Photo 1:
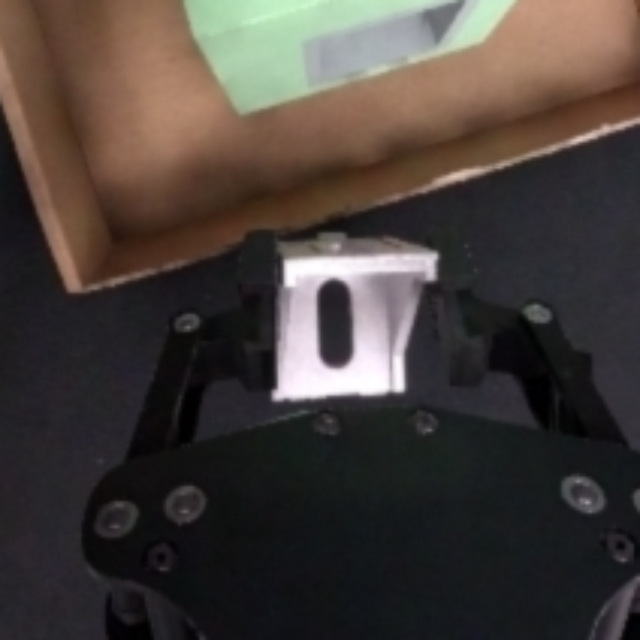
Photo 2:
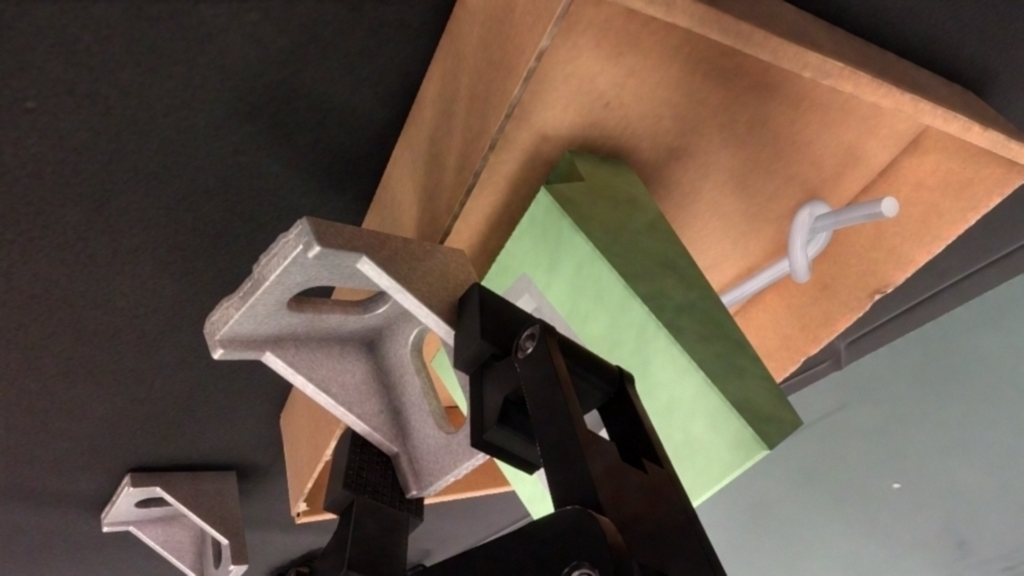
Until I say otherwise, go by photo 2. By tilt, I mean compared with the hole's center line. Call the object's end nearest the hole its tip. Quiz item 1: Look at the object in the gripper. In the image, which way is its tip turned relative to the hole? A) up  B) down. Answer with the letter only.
B

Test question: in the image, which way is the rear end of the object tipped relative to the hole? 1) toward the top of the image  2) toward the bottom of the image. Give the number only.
1

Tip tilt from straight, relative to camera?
12° away from the camera.

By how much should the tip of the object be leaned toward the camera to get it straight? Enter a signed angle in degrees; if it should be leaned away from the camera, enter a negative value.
12°

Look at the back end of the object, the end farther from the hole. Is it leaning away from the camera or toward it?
Toward it

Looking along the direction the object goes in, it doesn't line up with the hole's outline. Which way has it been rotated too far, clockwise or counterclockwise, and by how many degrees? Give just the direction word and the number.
clockwise 8

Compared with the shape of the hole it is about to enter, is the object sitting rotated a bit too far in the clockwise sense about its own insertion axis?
Yes

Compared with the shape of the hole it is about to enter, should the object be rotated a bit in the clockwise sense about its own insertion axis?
No

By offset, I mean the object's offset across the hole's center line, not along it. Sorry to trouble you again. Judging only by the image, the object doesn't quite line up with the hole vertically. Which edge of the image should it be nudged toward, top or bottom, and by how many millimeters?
Bottom, 11.1 mm

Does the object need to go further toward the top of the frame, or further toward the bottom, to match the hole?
Further toward the bottom

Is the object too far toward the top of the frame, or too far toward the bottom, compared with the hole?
Too far toward the top

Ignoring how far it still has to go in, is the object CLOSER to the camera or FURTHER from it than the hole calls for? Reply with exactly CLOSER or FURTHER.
CLOSER

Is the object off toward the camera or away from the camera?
toward the camera

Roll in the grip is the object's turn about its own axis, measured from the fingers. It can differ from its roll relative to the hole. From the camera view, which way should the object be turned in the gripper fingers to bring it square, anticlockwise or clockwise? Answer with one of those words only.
anticlockwise

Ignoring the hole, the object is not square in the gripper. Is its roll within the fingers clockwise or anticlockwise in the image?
Clockwise

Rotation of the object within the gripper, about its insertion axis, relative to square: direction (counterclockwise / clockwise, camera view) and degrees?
clockwise, 9°
